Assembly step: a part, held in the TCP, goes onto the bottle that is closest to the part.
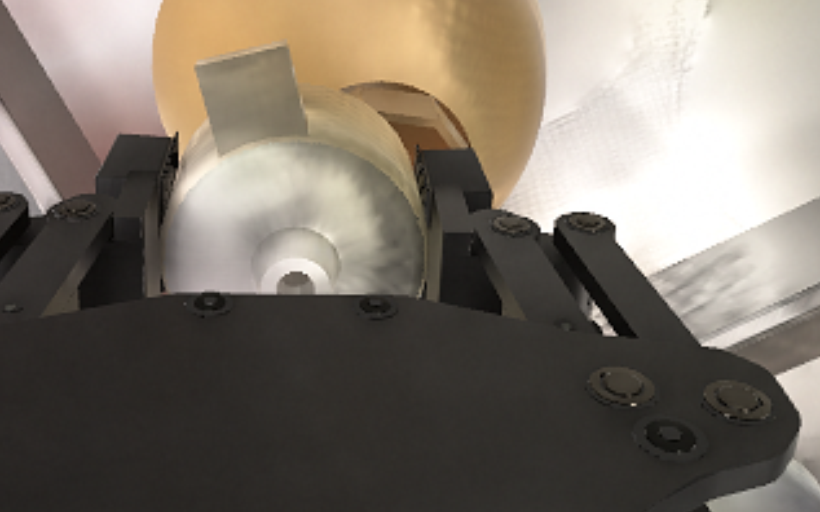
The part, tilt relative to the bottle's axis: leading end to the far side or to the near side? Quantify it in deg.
0.9 degrees to the near side
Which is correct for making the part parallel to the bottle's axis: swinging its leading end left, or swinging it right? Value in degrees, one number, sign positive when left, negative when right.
0.3
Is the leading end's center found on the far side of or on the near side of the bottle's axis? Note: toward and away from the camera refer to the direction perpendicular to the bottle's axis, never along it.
Near side
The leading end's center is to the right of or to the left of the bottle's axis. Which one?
Left
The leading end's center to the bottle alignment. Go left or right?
Right
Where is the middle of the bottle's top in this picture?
(386, 200)
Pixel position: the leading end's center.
(295, 194)
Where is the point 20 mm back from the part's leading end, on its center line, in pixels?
(296, 253)
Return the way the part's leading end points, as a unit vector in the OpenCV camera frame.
[-0.06, -0.33, 0.94]
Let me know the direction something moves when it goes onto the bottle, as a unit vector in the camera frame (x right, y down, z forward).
[-0.06, -0.31, 0.95]
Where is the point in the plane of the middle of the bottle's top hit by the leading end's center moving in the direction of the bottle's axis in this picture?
(295, 184)
